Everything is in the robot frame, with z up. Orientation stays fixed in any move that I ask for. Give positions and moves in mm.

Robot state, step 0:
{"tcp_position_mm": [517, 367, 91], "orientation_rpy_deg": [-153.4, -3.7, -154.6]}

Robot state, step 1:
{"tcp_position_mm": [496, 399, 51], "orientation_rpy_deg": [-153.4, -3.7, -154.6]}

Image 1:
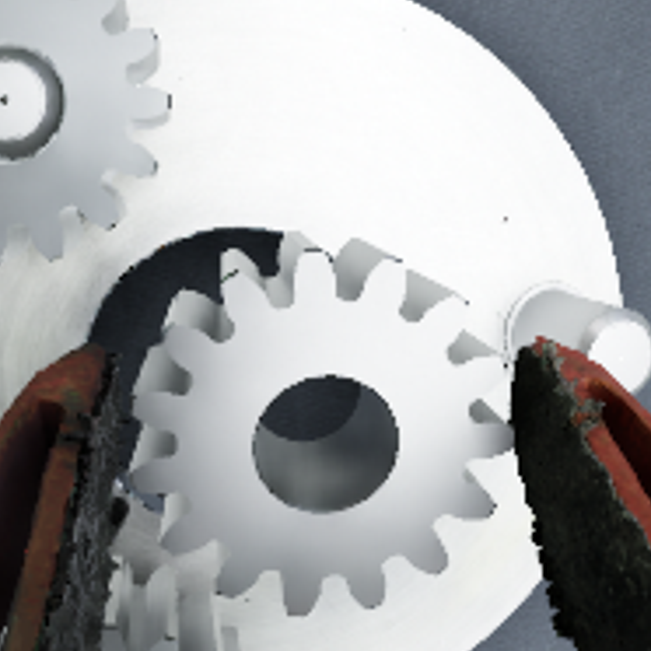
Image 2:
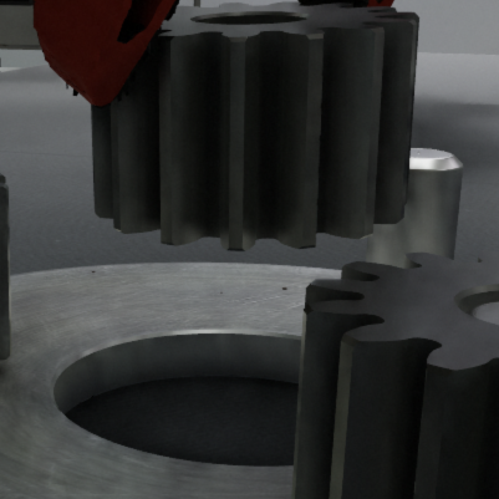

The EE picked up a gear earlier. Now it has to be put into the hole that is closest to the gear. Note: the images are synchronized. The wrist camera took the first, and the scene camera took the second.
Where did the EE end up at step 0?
[517, 367, 91]

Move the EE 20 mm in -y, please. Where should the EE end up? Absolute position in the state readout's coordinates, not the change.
[496, 379, 51]

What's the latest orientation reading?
[-153.4, -3.7, -154.6]
